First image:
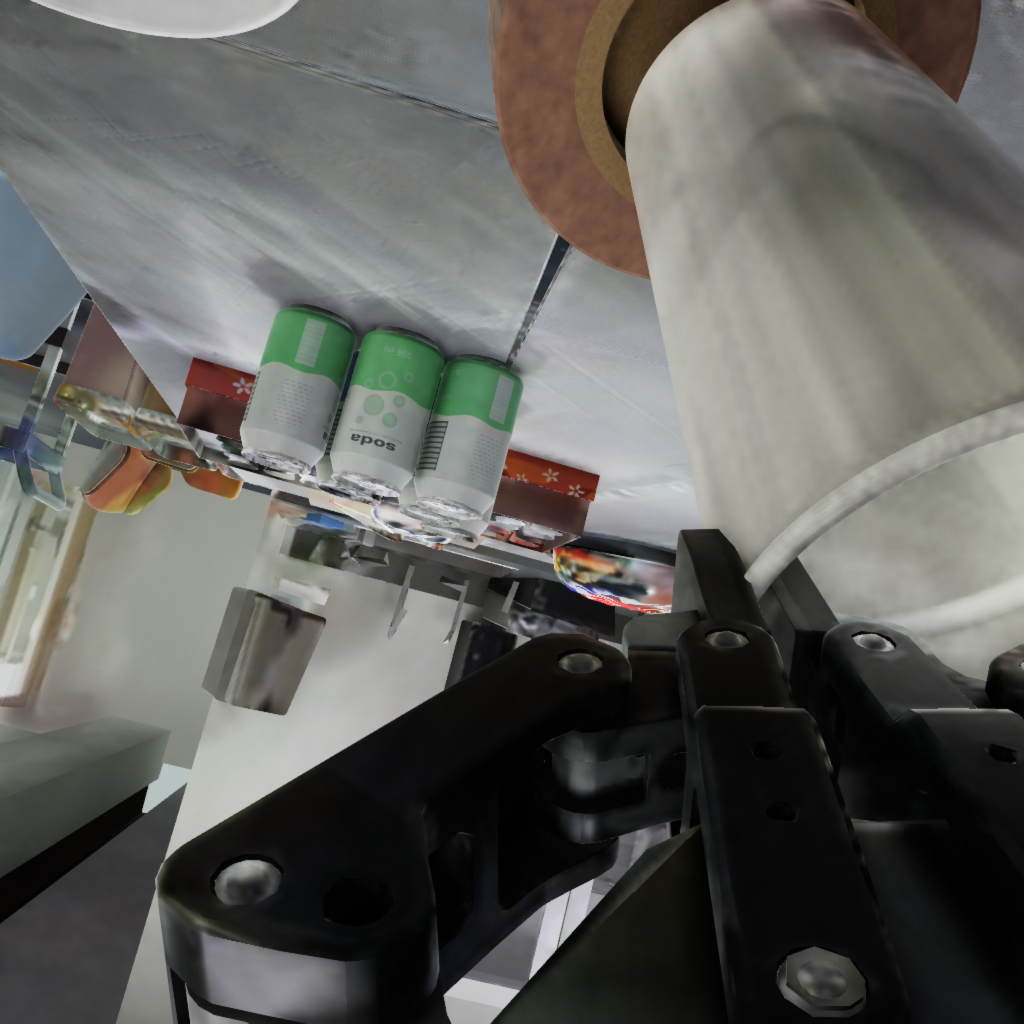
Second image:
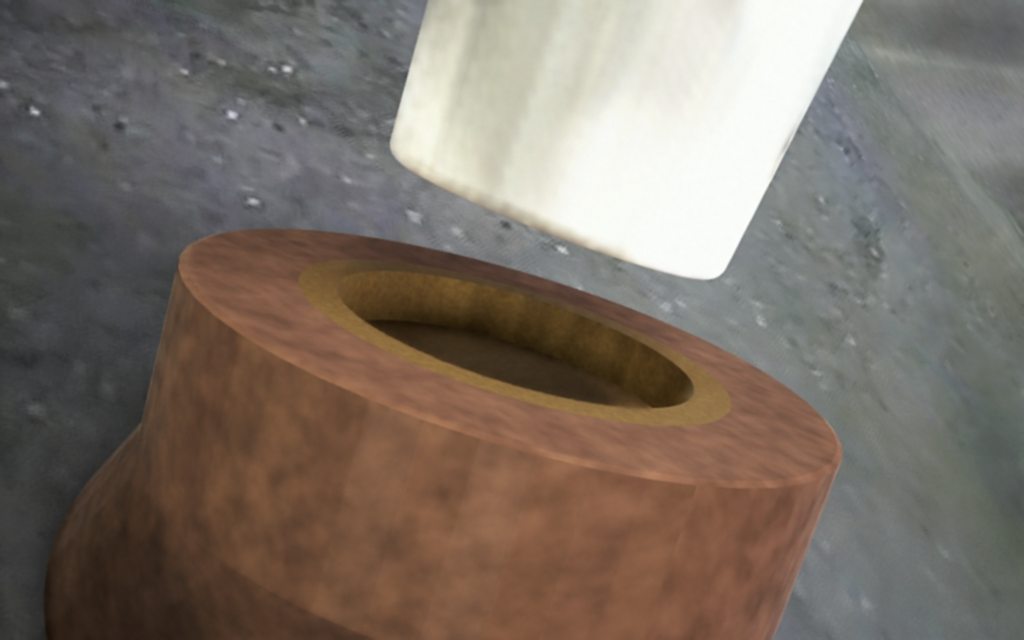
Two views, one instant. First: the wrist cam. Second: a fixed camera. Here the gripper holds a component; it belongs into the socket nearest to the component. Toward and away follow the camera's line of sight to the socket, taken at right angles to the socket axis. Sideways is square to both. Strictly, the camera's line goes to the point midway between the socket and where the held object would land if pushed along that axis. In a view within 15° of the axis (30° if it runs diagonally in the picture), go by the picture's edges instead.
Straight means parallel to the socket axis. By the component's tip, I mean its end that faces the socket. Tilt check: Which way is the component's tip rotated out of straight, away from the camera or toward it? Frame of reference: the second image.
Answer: The tip is rotated 2° toward the camera.
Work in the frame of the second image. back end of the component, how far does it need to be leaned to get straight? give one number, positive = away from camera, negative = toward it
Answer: -2°
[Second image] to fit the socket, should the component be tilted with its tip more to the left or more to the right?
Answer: right
